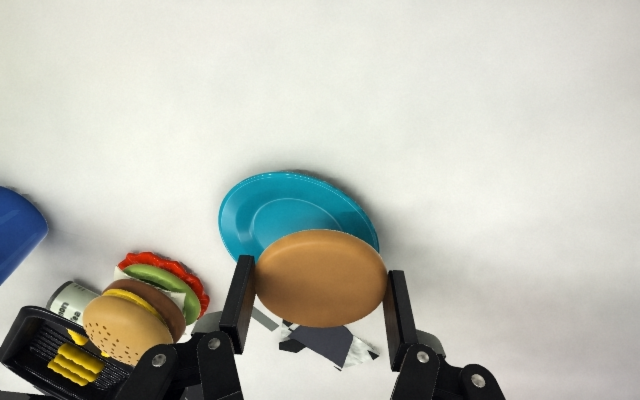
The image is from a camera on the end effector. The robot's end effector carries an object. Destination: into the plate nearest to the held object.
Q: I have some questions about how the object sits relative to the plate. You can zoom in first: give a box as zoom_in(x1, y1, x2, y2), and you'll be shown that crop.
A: zoom_in(160, 10, 550, 400)
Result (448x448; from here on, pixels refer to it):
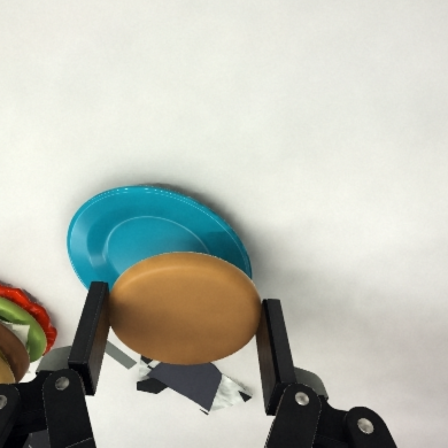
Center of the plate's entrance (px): (154, 269)
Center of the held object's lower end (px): (184, 304)
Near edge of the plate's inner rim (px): (175, 203)
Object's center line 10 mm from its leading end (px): (184, 322)
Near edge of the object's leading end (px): (205, 251)
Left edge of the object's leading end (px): (112, 289)
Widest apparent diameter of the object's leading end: 145 px
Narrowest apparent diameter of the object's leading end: 99 px
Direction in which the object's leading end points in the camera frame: [0.02, -0.59, 0.81]
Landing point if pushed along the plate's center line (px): (197, 261)
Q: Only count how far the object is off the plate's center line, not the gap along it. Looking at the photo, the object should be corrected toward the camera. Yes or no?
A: No
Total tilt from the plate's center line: 12°
